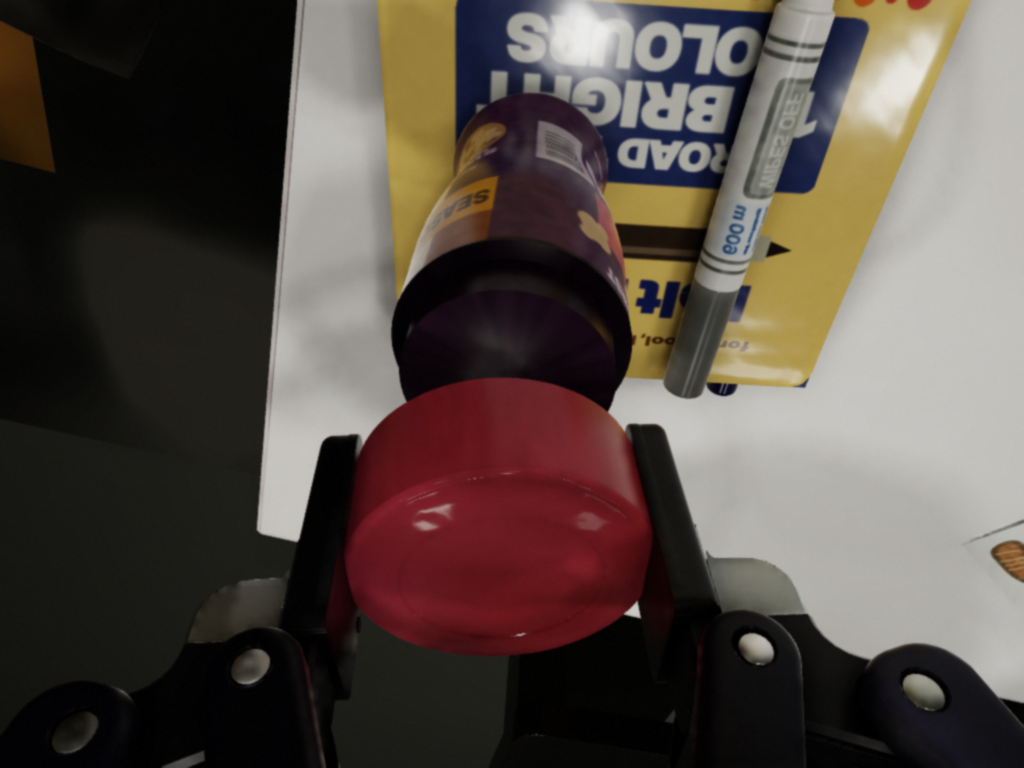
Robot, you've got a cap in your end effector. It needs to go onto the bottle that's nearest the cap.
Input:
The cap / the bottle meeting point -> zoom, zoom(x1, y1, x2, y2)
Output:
zoom(300, 220, 830, 750)
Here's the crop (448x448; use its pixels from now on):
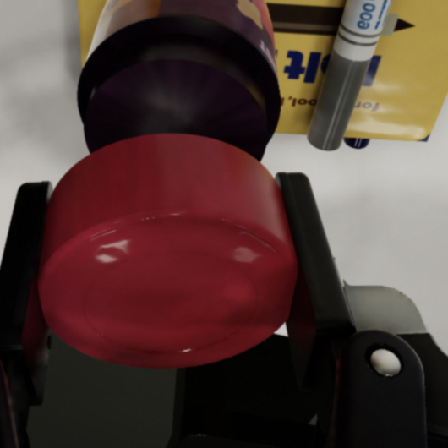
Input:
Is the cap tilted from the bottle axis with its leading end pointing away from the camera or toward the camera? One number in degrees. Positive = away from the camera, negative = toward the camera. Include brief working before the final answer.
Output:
Leading end at (166, 222)
20 mm back along its center line: (170, 303)
If it were straight, that would be at (157, 301)
The difference has a component of 0.8 px away from the camera
At about 3.24 px/mm, that's 0.8 / 3.24 = 0.2 mm
Its tail end leans asin(0.2 / 20) = 1° that way, so its leading end points toward the camera
Answer: -1
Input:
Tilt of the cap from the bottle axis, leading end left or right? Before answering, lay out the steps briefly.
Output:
Leading end at (166, 222)
20 mm back along its center line: (170, 303)
If it were straight, that would be at (157, 301)
The difference has a component of 13.1 px right
At about 5.41 px/mm, that's 13.1 / 5.41 = 2.4 mm
Its tail end leans asin(2.4 / 20) = 7° that way, so its leading end points left
Answer: left
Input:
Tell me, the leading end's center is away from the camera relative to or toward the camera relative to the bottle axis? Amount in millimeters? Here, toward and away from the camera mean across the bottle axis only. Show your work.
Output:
Leading end at (166, 222), bottle at (174, 138)
Gap along the axis ≈ 19.4 mm
Pushed straight on, it lands at (172, 161)
Its miss has a component of 23.7 px away from the camera
Scale that way ≈ 3.27 px/mm
Offset = 23.7 / 3.27 = 7.2 mm
Answer: away, 7.2 mm
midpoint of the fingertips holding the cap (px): (165, 200)
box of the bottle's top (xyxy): [83, 58, 267, 202]
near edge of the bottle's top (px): (183, 58)
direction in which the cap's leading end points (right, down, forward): [-0.06, -0.65, 0.76]
